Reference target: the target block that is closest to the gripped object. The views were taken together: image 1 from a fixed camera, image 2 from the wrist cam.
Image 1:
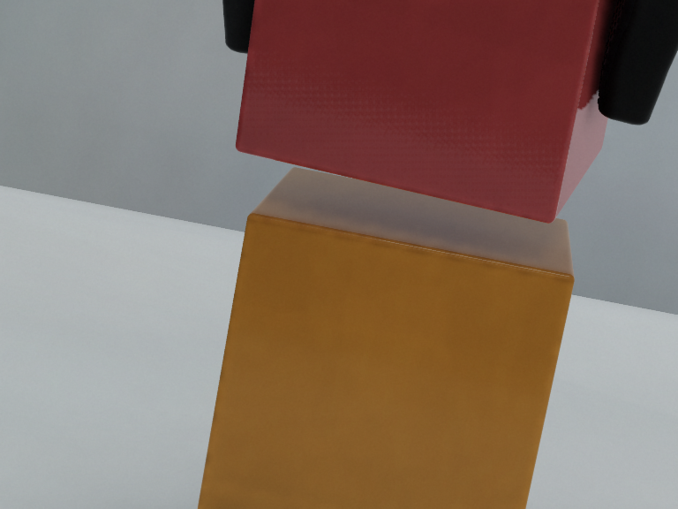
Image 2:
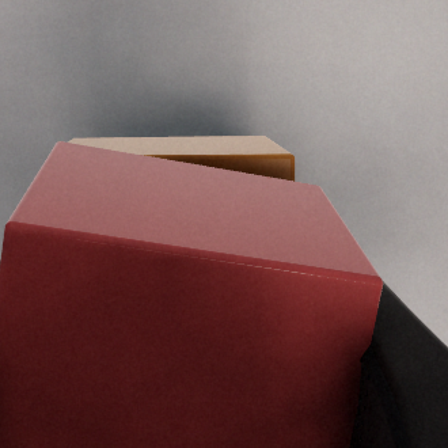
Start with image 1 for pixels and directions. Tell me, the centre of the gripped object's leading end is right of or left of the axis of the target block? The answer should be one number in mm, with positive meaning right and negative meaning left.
-0.4
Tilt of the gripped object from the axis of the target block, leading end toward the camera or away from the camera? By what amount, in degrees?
away, 7°
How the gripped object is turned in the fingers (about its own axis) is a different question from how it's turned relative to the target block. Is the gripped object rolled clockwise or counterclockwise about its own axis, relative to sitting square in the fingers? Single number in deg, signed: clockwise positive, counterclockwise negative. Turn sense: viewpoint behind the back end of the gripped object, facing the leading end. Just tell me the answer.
+8
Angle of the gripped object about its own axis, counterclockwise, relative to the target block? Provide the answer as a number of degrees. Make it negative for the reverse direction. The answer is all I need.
-9
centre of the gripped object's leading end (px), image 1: (429, 152)
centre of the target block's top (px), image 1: (420, 216)
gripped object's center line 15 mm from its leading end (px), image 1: (448, 40)
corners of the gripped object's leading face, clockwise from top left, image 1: (232, 153), (326, 89), (602, 151), (552, 227)
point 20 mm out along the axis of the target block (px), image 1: (449, 65)
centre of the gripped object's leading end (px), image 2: (169, 288)
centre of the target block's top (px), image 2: (171, 278)
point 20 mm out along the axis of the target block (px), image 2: (172, 311)
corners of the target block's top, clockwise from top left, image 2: (44, 154), (297, 152), (296, 400), (47, 401)
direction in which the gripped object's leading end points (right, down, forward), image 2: [0.01, -0.18, 0.98]
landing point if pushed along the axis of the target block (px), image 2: (168, 276)
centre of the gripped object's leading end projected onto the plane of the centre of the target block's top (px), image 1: (417, 214)
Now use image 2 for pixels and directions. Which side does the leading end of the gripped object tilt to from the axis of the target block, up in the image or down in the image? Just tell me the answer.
up
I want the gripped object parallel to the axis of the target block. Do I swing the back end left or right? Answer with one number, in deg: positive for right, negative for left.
0
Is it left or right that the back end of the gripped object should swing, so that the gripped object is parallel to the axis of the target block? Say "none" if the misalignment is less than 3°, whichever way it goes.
none
